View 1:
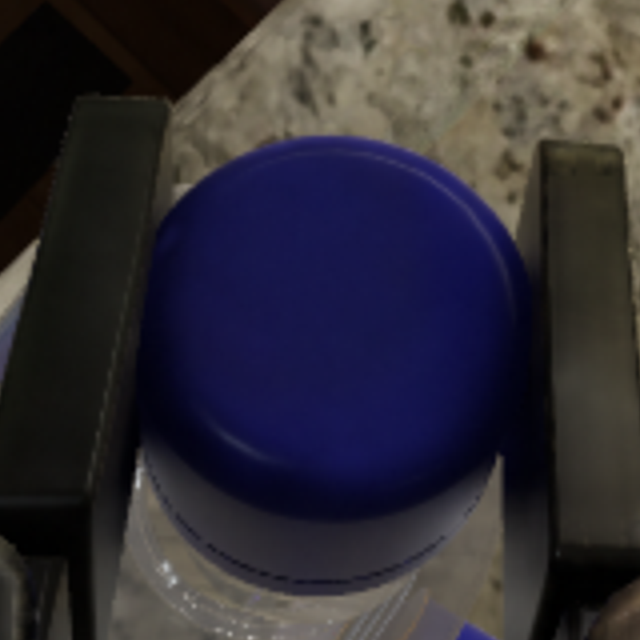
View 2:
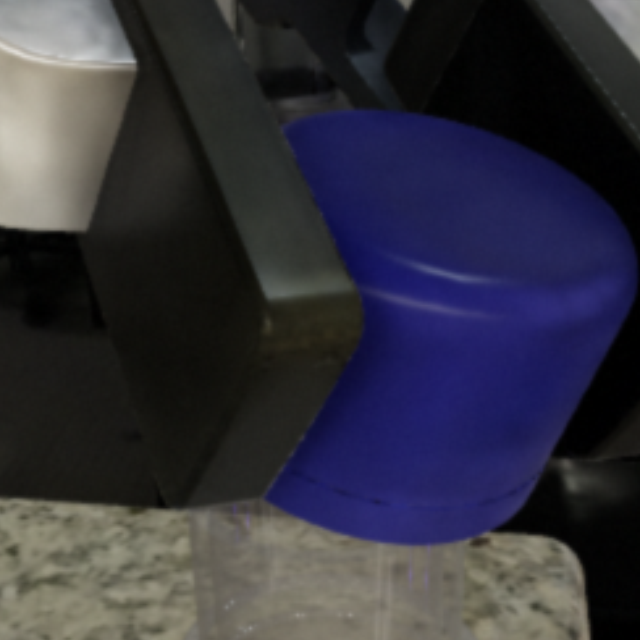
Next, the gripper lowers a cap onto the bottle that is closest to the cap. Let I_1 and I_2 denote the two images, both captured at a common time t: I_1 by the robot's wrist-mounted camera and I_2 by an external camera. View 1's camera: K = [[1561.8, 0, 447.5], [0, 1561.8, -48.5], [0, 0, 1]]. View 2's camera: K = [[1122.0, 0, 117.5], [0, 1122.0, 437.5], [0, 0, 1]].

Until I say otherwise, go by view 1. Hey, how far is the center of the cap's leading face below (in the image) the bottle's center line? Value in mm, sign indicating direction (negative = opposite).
-4

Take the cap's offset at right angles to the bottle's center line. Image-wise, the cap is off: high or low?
High

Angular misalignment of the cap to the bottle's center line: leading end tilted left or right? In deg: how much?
Right, 7.3 deg

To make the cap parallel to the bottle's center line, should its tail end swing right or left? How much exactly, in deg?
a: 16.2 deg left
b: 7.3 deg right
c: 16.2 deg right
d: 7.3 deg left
b

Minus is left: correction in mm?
1 mm

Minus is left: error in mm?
-1 mm

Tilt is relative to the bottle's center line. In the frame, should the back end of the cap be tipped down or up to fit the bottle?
down

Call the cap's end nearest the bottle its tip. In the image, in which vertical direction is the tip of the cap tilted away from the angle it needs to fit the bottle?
Down
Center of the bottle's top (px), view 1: (314, 468)
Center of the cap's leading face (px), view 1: (321, 411)
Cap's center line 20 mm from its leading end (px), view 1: (336, 308)
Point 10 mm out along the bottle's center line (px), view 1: (335, 464)
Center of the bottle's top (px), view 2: (322, 484)
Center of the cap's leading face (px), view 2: (359, 419)
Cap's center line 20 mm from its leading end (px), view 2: (435, 212)
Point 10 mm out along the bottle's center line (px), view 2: (320, 385)
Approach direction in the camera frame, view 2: [0.10, 0.88, 0.46]
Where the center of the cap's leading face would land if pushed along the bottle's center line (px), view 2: (359, 501)
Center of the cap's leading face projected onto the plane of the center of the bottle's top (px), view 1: (304, 418)
